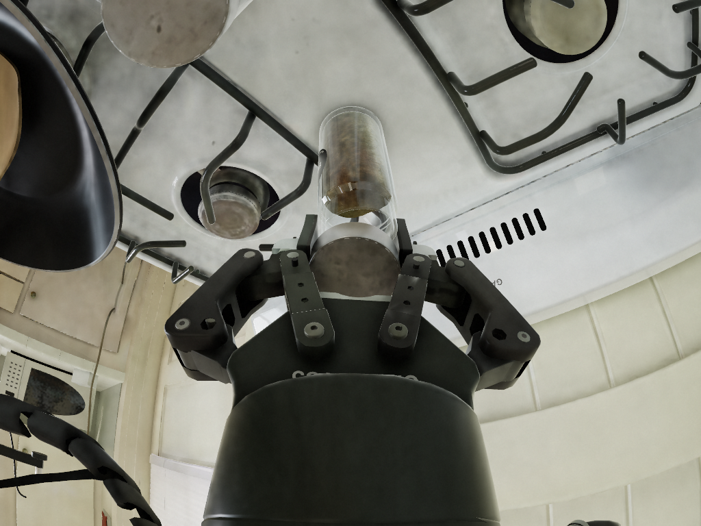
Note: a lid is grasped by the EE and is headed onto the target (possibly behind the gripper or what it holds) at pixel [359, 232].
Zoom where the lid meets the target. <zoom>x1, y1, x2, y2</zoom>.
<zoom>260, 140, 440, 320</zoom>
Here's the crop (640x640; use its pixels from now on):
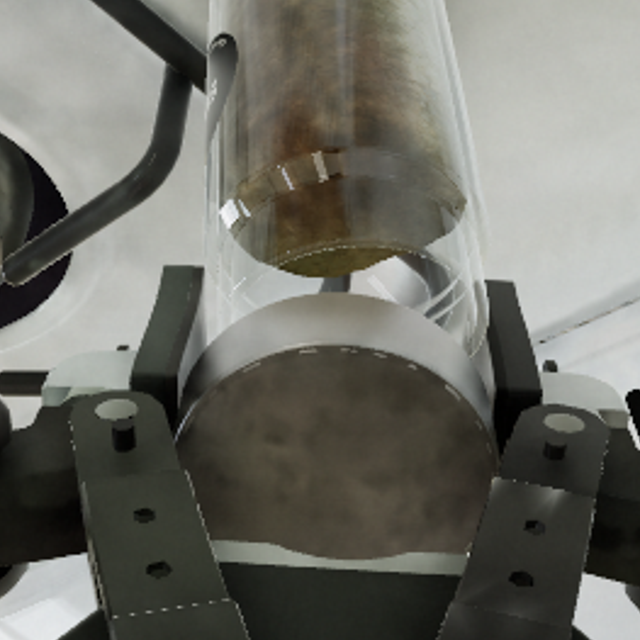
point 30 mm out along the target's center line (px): (369, 515)
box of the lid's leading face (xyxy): [179, 290, 490, 548]
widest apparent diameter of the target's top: 272 px
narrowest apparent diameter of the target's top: 166 px
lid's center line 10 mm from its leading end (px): (334, 470)
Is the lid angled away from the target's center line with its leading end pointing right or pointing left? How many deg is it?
2.2° right
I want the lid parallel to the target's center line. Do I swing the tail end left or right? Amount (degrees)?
2.2° right
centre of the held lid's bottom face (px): (334, 429)
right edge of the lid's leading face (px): (491, 420)
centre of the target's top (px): (354, 330)
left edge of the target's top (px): (217, 341)
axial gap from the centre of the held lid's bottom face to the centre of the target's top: 11.4 mm
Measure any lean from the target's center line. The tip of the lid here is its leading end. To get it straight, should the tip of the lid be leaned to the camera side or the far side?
Lean it 23.2° to the camera side.
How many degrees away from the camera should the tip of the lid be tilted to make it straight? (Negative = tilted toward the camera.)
-23.2°
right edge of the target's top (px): (490, 320)
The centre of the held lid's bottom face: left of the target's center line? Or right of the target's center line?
left
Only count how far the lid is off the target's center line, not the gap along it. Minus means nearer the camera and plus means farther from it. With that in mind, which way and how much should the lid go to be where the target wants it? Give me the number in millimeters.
-7.9 mm
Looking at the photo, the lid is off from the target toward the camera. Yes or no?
No
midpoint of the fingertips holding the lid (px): (335, 316)
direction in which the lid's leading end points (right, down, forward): [0.02, -0.57, 0.82]
